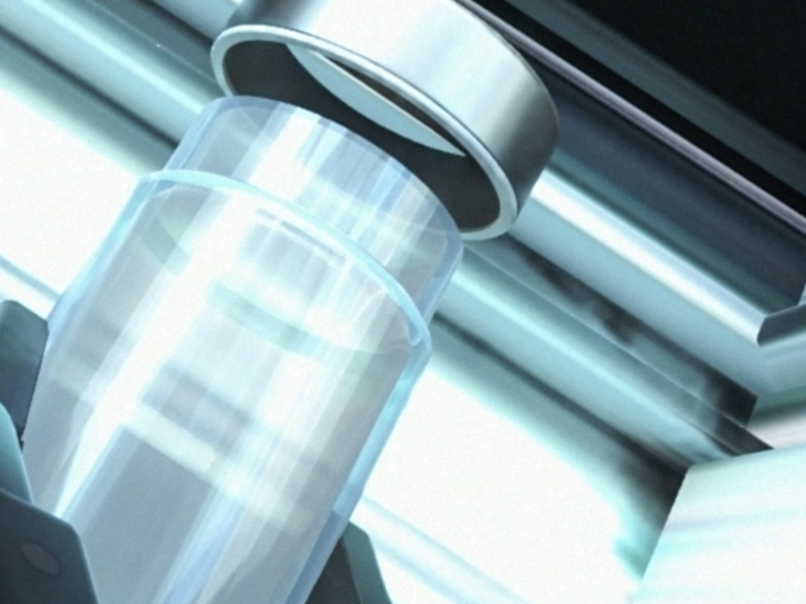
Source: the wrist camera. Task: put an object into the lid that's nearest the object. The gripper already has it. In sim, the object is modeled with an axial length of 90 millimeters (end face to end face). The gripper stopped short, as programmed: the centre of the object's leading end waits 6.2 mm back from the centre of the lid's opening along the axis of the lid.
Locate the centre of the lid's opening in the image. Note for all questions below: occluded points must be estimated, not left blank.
[357, 139]
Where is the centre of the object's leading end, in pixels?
[327, 189]
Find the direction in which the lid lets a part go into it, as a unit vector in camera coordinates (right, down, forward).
[0.52, -0.78, 0.36]
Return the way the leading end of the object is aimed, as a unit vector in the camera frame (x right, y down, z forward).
[0.48, -0.76, 0.44]
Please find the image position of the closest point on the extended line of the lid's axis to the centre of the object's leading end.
[333, 178]
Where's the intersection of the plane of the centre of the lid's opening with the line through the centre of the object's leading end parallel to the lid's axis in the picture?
[350, 151]
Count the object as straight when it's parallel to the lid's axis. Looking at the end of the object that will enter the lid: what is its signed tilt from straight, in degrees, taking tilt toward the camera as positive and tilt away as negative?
-5°
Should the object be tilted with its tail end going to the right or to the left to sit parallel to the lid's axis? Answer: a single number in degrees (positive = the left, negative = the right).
1
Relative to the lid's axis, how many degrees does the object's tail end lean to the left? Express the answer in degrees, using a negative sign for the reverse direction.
-1
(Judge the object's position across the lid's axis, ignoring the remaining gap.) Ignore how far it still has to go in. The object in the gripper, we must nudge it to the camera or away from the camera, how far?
To the camera, 5 mm.
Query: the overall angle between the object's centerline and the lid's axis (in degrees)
5°
